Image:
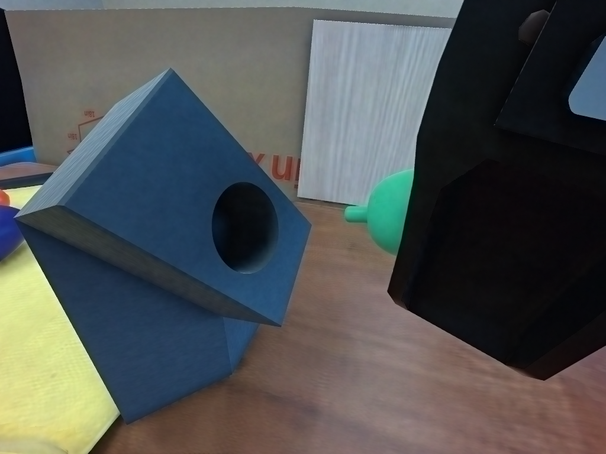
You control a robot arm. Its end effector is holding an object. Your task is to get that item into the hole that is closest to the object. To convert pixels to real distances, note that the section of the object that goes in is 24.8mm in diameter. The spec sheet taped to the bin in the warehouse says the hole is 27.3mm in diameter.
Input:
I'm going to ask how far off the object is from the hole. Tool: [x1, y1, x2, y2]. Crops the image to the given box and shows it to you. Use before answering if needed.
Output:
[200, 80, 470, 350]
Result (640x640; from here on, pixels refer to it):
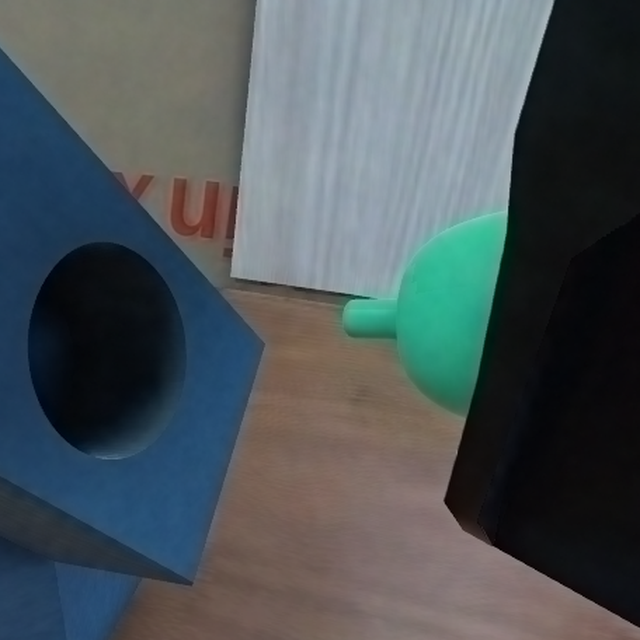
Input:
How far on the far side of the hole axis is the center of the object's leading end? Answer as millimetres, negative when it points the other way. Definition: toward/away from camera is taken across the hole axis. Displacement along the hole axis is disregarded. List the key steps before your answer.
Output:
Leading end at [346, 318], hole at [117, 350]
Gap along the axis ≈ 28.4 mm
Pushed straight in, it lands at [156, 336]
Its miss has a component of 40.2 px away from the camera
Scale that way ≈ 5.32 px/mm
Offset = 40.2 / 5.32 = 7.6 mm
So: 7.6
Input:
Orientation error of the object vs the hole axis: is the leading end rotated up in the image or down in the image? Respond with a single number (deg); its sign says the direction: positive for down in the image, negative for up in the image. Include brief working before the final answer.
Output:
Leading end at [346, 318]
10 mm back along its center line: [437, 319]
If it were straight, that would be at [434, 310]
The difference has a component of 9.2 px down in the image
At about 9.59 px/mm, that's 9.2 / 9.59 = 1.0 mm
Its rear end leans asin(1.0 / 10) = 6° that way, so its leading end points up in the image
So: -6
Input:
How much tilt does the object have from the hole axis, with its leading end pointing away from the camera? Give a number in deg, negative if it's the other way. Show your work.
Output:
Leading end at [346, 318]
10 mm back along its center line: [437, 319]
If it were straight, that would be at [434, 310]
The difference has a component of 3.4 px away from the camera
At about 3.22 px/mm, that's 3.4 / 3.22 = 1.1 mm
Its rear end leans asin(1.1 / 10) = 6° that way, so its leading end points towards the camera
So: -6
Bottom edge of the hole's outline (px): [126, 457]
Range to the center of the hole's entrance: 8.8 cm
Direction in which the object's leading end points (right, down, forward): [-0.88, -0.03, 0.47]
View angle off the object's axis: 70°
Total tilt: 8°
